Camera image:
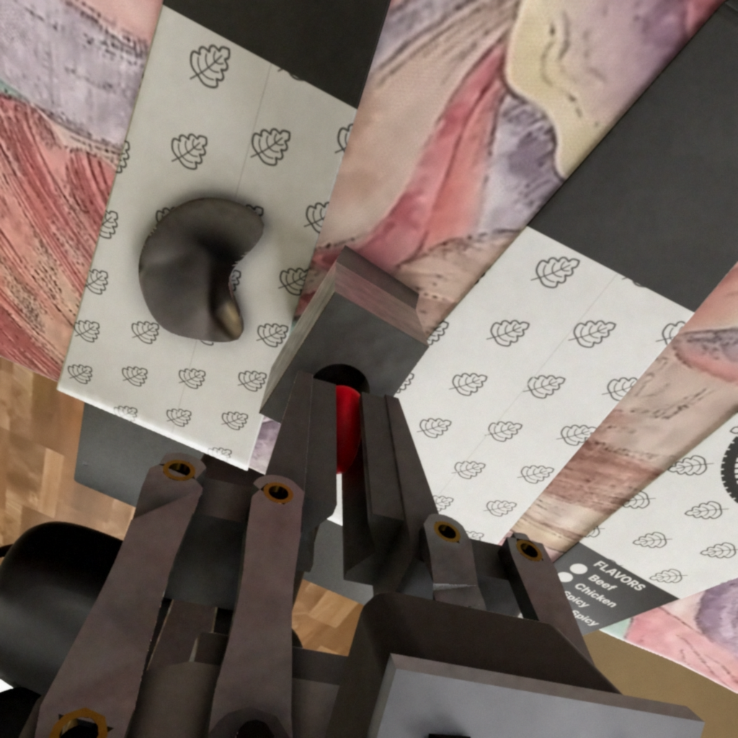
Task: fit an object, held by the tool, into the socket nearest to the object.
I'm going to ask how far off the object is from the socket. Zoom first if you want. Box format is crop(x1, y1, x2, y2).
crop(220, 330, 410, 520)
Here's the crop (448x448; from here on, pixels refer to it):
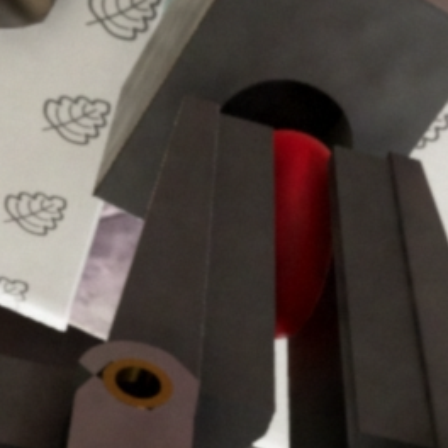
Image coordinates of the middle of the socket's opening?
(281, 145)
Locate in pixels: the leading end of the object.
(283, 174)
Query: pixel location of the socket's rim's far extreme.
(281, 208)
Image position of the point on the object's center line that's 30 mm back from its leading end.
(278, 319)
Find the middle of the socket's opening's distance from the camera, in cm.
19.1 cm
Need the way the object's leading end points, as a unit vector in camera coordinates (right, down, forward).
[-0.02, -0.52, 0.85]
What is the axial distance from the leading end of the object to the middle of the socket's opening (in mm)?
10 mm
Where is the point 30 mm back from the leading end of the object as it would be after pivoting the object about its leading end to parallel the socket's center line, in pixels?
(283, 296)
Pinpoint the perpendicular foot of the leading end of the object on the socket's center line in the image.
(281, 178)
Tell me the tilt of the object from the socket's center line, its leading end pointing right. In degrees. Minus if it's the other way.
1
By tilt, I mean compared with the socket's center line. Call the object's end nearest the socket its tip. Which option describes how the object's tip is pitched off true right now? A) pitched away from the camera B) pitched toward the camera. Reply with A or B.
B
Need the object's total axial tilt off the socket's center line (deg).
7°
